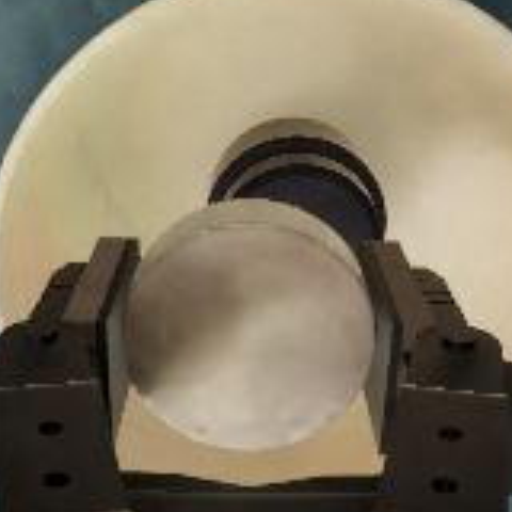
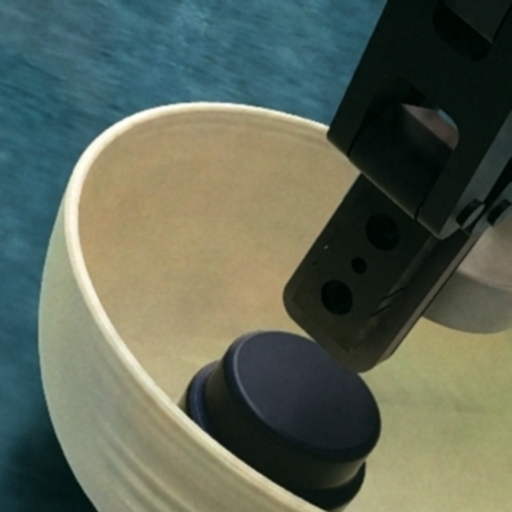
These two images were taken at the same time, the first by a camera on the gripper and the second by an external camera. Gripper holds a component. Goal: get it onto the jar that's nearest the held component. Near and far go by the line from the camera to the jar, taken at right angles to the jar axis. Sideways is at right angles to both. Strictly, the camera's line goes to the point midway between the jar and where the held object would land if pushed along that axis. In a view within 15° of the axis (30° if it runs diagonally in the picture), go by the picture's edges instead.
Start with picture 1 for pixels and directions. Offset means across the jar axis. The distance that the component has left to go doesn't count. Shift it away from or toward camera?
Away
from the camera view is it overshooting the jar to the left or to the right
to the left
